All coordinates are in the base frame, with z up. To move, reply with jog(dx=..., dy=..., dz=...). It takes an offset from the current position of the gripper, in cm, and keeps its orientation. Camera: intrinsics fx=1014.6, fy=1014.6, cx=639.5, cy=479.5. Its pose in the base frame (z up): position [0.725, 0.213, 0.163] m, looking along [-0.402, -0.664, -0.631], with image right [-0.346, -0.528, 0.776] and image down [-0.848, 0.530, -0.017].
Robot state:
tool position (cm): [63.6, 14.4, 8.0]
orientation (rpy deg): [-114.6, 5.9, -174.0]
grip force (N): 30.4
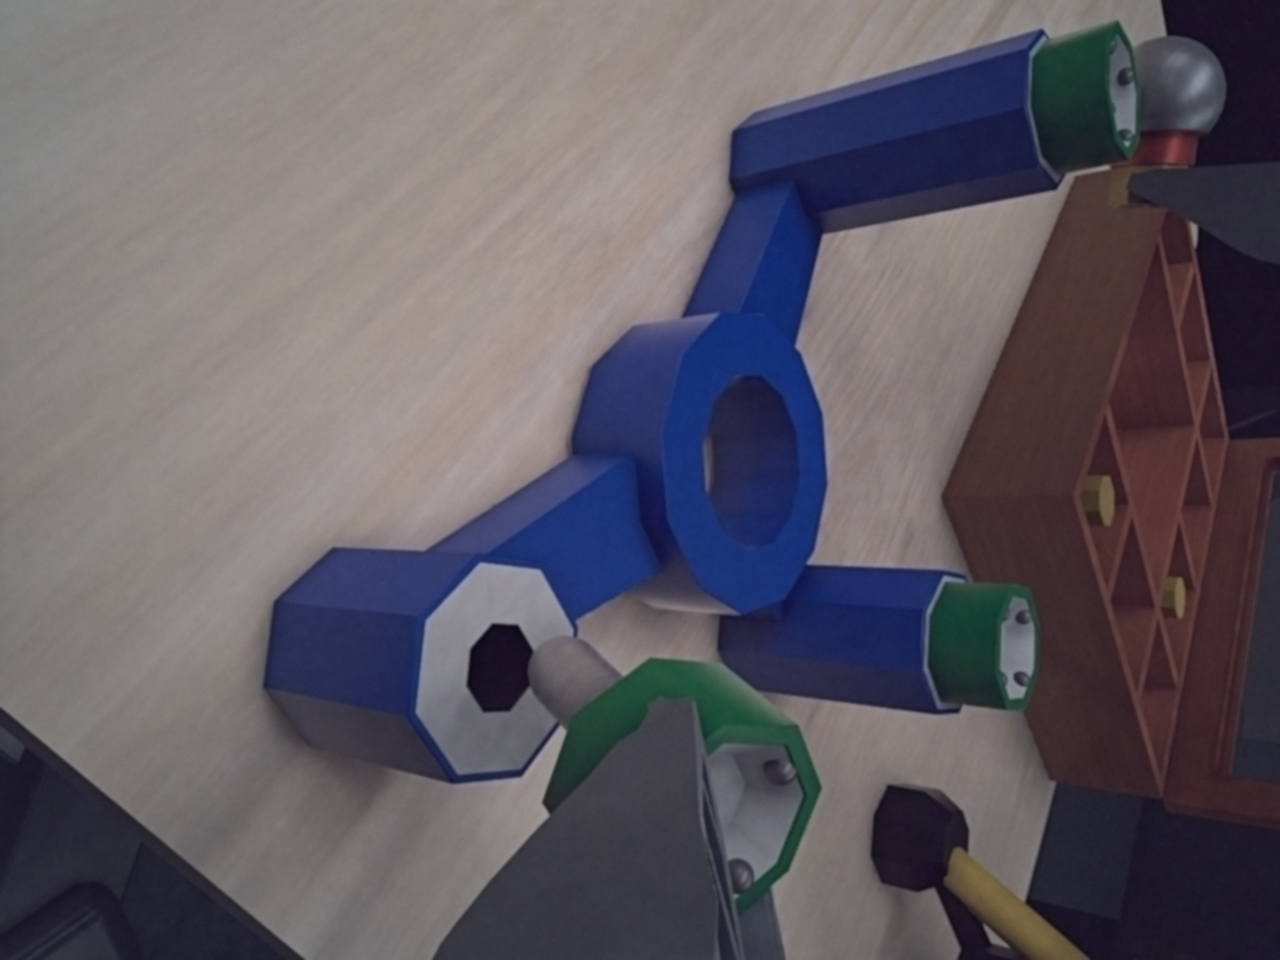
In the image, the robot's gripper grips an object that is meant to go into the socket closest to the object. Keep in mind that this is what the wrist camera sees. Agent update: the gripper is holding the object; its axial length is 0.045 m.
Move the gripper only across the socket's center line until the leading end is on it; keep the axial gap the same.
jog(dx=-0.1, dy=0.2, dz=0.0)
